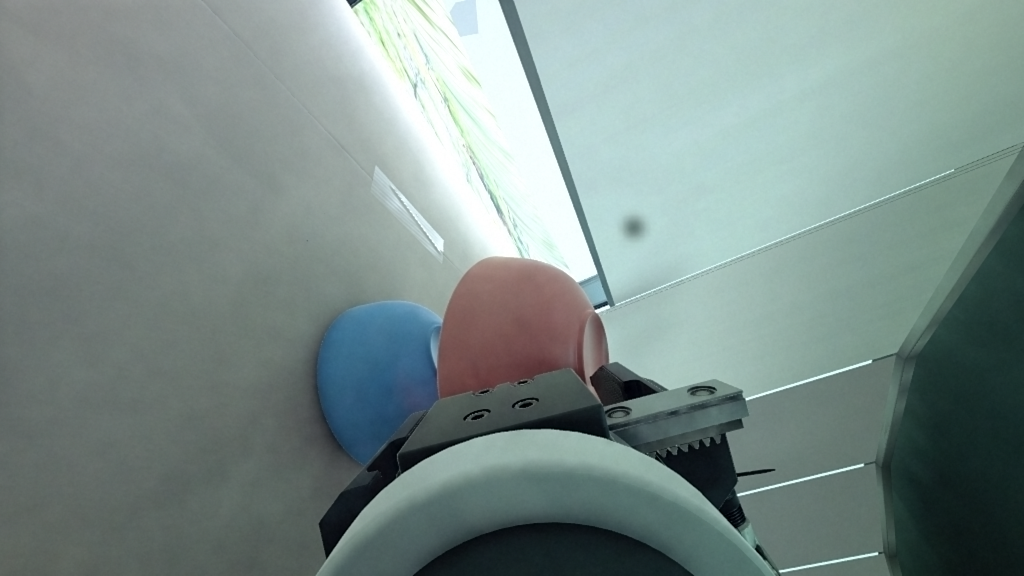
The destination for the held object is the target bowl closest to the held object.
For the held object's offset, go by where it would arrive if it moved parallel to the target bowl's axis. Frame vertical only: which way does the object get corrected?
Toward the top

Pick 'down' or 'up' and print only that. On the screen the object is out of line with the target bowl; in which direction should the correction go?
up

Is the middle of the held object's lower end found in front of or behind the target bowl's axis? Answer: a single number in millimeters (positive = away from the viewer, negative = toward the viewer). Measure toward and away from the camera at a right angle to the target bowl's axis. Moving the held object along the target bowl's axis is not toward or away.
-26.9

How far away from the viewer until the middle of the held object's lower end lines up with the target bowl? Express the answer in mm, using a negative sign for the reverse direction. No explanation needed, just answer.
+26.9

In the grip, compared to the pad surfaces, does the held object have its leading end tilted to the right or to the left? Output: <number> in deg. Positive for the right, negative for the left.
-59

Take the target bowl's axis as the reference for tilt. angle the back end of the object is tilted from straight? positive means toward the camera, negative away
+16°

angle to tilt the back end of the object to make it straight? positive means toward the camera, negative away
-16°

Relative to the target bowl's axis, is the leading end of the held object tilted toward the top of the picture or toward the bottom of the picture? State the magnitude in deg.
up, 17 degrees

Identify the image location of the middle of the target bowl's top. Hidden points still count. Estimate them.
(450, 356)

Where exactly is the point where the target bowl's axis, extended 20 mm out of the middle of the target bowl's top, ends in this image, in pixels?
(472, 347)

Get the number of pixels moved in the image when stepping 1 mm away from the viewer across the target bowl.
0.6

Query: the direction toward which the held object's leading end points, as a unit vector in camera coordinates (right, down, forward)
[-0.86, 0.11, 0.50]

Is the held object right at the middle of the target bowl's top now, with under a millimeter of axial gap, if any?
no

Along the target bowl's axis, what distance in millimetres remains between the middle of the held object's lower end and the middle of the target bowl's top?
53.2 mm

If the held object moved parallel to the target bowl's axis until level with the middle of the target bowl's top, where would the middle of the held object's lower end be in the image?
(440, 384)

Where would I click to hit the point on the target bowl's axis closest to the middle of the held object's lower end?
(510, 331)
